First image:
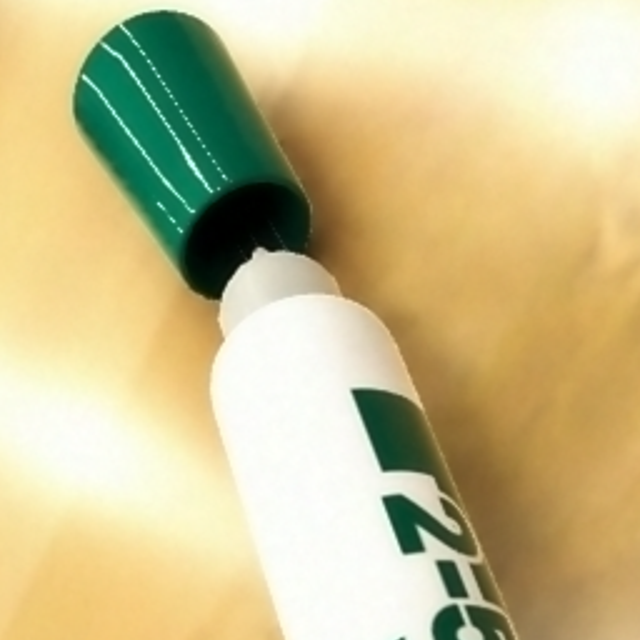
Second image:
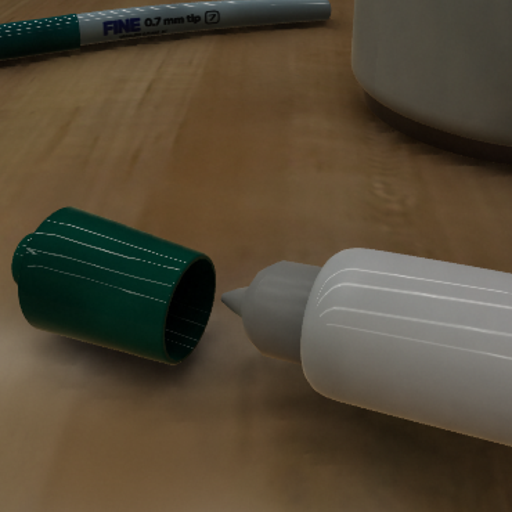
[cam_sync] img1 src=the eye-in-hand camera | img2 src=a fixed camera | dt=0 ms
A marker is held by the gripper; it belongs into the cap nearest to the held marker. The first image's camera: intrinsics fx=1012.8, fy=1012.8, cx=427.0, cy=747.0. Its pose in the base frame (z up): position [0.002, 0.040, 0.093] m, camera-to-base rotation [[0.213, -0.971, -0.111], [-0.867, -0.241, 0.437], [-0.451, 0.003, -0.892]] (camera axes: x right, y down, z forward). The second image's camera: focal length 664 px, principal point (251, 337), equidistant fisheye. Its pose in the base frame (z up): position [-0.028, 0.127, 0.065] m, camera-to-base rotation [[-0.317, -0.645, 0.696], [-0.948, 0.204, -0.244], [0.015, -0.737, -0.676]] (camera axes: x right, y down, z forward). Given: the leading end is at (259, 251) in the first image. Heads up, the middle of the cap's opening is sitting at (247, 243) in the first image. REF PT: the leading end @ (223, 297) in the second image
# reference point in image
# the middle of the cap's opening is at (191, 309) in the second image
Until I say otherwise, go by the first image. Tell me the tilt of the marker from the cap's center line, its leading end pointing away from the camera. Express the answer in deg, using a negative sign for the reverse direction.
9
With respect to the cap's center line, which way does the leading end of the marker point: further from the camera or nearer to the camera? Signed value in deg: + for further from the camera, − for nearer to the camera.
9
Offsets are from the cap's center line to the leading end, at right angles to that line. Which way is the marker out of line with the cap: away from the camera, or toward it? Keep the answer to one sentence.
It is out of line toward the camera.
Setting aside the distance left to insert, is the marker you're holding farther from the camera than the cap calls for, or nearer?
Nearer
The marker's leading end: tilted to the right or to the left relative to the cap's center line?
Right
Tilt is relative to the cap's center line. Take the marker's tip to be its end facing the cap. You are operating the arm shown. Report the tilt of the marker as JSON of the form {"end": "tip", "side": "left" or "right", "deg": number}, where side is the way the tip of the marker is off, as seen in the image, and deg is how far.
{"end": "tip", "side": "right", "deg": 9}
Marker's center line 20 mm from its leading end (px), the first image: (315, 404)
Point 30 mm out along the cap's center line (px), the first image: (391, 470)
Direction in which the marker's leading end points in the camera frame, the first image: [-0.31, -0.87, 0.37]
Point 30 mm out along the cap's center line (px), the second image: (416, 380)
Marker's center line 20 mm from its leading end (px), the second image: (370, 328)
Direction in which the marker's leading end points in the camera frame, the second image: [-0.85, -0.20, 0.49]
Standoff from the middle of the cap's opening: 4.1 mm
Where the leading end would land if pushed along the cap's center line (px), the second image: (194, 289)
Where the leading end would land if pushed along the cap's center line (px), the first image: (240, 222)
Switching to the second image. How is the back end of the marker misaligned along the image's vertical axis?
Tilted up
